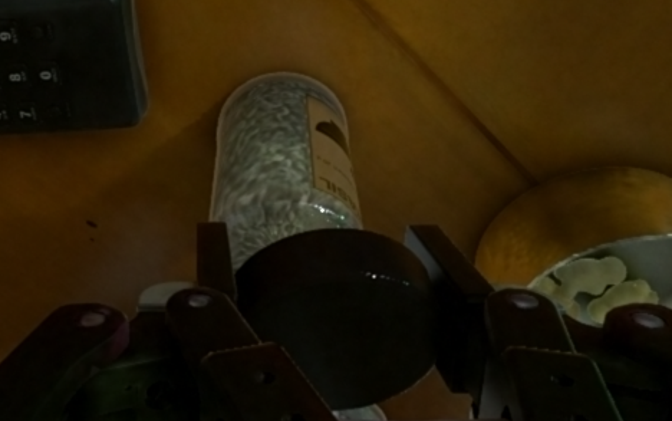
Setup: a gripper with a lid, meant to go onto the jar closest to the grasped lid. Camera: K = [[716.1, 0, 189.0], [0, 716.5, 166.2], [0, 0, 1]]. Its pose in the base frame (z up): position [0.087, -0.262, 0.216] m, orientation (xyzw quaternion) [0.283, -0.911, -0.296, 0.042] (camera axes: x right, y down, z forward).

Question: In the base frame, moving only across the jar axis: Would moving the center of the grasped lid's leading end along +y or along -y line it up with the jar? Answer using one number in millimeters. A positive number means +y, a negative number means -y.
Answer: 17.8

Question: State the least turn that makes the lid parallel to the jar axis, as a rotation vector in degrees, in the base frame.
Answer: [0, 6, 0]

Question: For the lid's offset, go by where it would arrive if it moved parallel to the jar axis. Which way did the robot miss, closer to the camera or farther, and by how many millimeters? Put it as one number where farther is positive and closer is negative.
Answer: -15.4 mm

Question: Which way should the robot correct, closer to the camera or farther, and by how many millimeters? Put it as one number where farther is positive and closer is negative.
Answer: +15.4 mm

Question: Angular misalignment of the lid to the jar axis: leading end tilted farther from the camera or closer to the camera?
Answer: Closer

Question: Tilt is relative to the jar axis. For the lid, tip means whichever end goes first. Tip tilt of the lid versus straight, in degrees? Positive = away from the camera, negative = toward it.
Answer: -3.7°

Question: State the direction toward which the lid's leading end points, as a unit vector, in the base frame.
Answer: [0.10, 0.00, -1.00]

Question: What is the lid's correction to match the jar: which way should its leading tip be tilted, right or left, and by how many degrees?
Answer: Right, 4.3 degrees

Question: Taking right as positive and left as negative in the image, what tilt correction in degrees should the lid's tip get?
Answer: 4.3°

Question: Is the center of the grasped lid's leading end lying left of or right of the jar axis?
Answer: Right

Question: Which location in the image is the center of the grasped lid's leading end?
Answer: (326, 302)

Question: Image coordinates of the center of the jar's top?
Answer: (285, 270)

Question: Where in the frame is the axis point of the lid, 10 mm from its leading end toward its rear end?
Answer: (333, 339)

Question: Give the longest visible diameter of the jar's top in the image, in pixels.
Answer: 167

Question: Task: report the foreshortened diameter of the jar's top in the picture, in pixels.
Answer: 124

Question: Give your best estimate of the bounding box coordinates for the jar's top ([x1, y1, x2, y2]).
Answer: [202, 204, 369, 328]

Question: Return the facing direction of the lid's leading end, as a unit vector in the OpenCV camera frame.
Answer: [0.01, -0.61, 0.79]

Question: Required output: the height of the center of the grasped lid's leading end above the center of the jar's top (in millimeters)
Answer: 27.5

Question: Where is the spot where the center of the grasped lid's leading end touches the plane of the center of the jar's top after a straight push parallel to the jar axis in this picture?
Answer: (319, 223)
